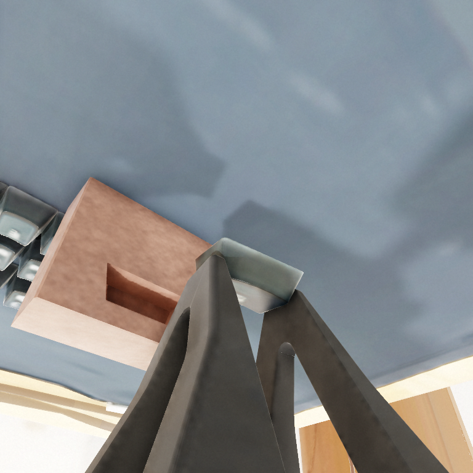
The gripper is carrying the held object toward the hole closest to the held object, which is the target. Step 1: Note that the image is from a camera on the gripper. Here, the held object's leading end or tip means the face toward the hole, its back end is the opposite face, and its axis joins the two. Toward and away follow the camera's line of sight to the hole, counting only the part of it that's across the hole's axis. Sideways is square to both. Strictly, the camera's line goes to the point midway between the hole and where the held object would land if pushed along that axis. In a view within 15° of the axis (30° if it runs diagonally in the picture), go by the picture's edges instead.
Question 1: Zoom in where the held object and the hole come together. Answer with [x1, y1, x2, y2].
[110, 180, 380, 450]
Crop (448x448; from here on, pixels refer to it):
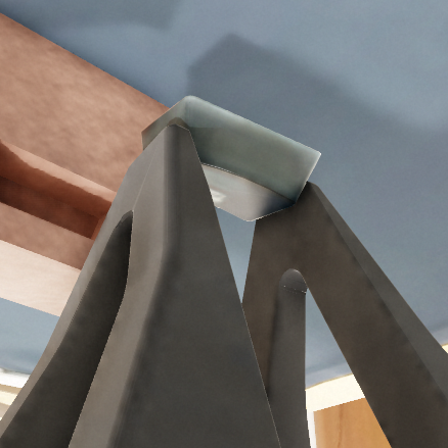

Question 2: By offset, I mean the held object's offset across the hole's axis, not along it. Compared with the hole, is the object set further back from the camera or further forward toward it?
Further back

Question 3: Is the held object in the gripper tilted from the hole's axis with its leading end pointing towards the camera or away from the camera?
Away

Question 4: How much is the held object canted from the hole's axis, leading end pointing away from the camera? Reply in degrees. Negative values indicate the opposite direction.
13

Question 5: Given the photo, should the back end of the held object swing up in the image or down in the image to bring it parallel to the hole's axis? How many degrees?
1° up

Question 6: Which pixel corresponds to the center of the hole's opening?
[59, 195]

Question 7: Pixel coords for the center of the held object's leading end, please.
[200, 181]

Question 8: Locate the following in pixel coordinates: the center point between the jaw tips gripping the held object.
[225, 172]

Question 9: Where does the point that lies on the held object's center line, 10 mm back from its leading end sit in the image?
[230, 162]

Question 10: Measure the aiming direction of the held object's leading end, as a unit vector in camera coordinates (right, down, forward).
[-0.53, 0.42, 0.73]

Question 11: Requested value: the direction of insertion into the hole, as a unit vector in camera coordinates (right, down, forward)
[-0.65, 0.51, 0.56]

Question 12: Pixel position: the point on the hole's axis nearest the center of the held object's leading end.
[126, 141]

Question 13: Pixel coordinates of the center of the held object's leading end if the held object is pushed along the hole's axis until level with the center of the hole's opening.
[130, 228]
